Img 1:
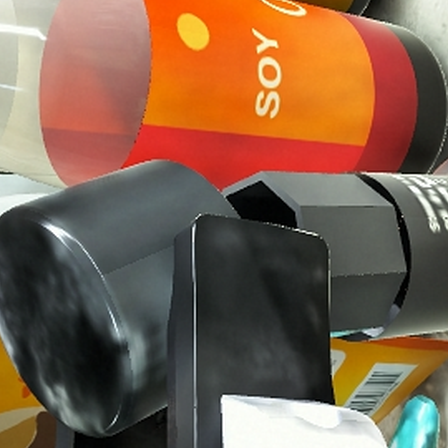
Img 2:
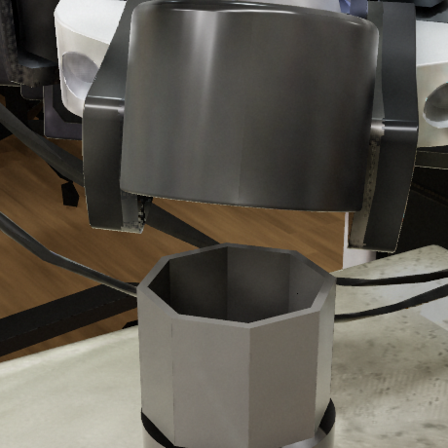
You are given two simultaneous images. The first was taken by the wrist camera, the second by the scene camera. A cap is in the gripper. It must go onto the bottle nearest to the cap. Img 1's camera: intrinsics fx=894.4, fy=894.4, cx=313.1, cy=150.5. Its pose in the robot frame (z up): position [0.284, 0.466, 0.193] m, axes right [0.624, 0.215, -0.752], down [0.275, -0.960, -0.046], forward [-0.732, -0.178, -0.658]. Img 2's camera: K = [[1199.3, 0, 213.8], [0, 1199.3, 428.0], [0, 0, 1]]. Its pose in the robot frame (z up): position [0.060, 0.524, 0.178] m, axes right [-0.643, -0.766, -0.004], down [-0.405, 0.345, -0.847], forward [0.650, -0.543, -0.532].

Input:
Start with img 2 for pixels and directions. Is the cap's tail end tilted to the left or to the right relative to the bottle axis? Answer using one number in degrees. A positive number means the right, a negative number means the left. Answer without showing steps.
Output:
5
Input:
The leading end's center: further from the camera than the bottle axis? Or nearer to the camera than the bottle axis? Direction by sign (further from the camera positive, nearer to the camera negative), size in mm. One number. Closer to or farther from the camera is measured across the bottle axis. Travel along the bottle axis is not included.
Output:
0
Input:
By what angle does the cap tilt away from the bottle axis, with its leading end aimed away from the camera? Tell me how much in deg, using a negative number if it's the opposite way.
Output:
-18
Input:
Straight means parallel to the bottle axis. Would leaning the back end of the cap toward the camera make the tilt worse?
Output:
No
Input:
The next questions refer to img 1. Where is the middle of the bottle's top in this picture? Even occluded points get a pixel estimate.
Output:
[253, 259]
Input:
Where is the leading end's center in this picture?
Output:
[188, 263]
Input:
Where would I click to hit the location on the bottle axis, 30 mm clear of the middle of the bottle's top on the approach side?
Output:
[81, 267]
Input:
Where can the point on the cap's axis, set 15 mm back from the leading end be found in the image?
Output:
[106, 301]
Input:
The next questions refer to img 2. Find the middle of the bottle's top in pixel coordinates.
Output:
[237, 282]
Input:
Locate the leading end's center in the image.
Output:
[240, 201]
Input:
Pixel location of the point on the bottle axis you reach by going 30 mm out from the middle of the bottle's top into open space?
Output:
[238, 71]
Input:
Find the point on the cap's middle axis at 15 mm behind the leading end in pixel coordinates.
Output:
[250, 88]
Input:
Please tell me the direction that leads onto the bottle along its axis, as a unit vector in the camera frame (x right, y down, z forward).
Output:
[0.00, 0.85, 0.53]
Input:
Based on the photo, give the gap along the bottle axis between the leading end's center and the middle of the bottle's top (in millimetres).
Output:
12
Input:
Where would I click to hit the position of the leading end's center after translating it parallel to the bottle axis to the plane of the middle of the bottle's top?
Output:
[239, 282]
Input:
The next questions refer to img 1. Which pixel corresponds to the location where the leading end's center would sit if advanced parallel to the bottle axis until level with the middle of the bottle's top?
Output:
[252, 261]
